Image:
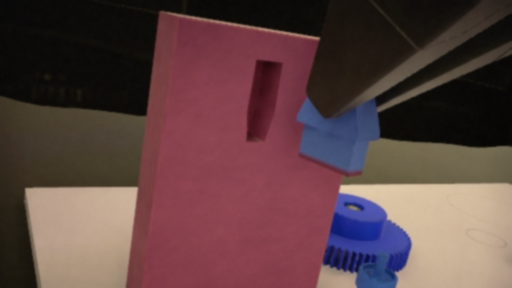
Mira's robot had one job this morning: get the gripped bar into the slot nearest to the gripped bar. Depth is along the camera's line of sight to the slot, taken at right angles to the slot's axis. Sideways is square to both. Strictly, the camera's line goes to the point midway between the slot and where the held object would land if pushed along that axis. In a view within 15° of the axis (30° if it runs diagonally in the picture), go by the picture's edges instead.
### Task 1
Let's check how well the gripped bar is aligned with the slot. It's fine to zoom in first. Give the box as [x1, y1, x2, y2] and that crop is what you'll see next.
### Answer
[210, 0, 390, 180]
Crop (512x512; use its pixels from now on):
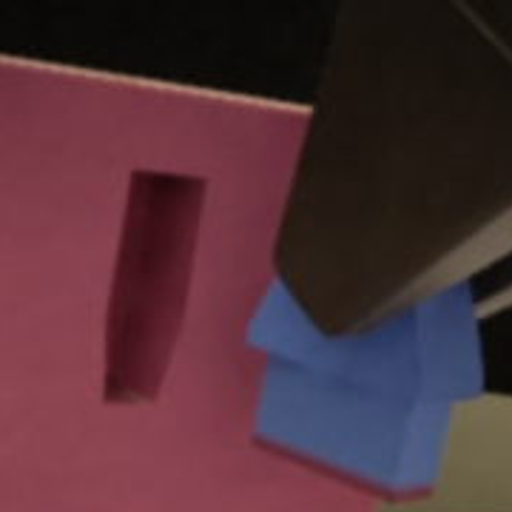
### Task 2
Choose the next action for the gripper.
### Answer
Tilt the gripped bar's rear end 6 degrees toward the bottom of the picture and 14 degrees nearer to the camera, pivoting on its leading end. Shift the gripped bar 3.8 mm toward the bottom of the picture and 1.6 mm nearer to the camera. Then push it straight in.
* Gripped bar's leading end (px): [281, 316]
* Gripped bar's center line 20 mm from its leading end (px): [443, 367]
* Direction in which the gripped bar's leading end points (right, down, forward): [-0.66, -0.28, 0.70]
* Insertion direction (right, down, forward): [-0.45, -0.31, 0.84]
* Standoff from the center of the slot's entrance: 22.4 mm
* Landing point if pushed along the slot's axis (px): [175, 266]
